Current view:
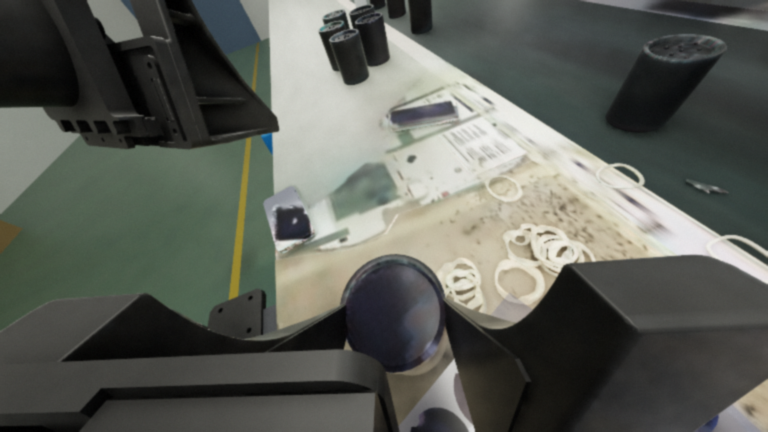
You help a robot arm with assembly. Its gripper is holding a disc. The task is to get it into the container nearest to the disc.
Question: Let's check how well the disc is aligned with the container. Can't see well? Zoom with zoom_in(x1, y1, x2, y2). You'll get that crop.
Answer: zoom_in(300, 202, 530, 432)
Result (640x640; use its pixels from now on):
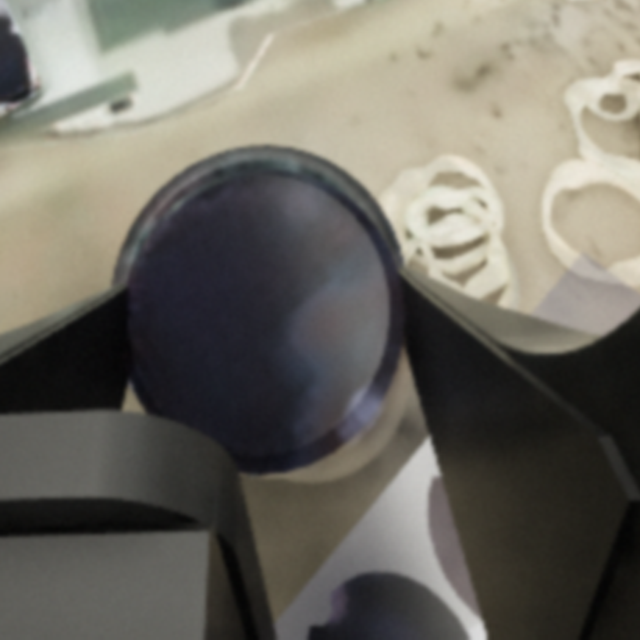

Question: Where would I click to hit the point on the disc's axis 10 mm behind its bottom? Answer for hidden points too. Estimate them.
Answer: (257, 303)

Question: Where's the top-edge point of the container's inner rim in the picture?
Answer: (249, 159)

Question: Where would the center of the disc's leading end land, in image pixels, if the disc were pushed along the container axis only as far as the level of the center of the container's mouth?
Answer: (273, 325)

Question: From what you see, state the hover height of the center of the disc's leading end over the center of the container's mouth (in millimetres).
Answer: 8.6

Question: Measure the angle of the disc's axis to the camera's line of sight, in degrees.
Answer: 17

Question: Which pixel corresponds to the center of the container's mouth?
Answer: (251, 279)

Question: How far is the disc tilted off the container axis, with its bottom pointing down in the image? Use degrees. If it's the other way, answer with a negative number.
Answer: -1

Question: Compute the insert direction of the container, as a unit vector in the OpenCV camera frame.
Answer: [0.22, 0.59, 0.78]

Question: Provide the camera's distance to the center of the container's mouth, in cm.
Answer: 16.5 cm

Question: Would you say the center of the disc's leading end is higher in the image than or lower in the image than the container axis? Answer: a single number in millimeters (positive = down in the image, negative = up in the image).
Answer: 10.5

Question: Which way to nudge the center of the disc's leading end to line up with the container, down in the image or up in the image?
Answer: Up

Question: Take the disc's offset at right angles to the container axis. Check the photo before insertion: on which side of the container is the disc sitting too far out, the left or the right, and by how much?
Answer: The right, 4.9 mm

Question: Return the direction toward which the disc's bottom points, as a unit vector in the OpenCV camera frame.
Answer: [0.23, 0.57, 0.79]

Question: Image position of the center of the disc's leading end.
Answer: (266, 315)
